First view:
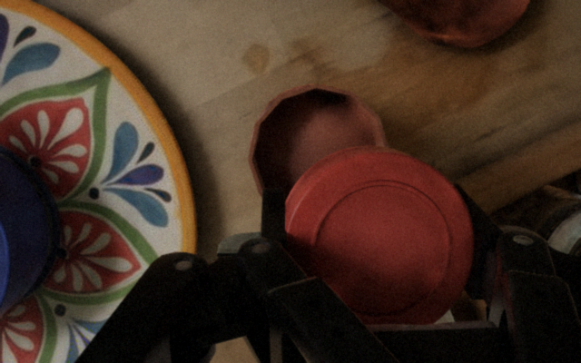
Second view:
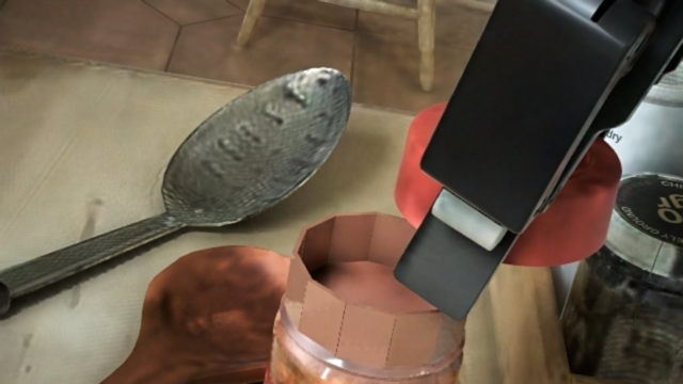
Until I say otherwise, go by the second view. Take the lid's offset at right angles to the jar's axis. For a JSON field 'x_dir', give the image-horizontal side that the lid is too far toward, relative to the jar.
right
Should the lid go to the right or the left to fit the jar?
It should go to the left.
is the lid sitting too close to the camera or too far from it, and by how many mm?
too far from the camera, 6.1 mm
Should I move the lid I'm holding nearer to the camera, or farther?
I should move it nearer.
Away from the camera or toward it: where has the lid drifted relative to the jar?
Away from it
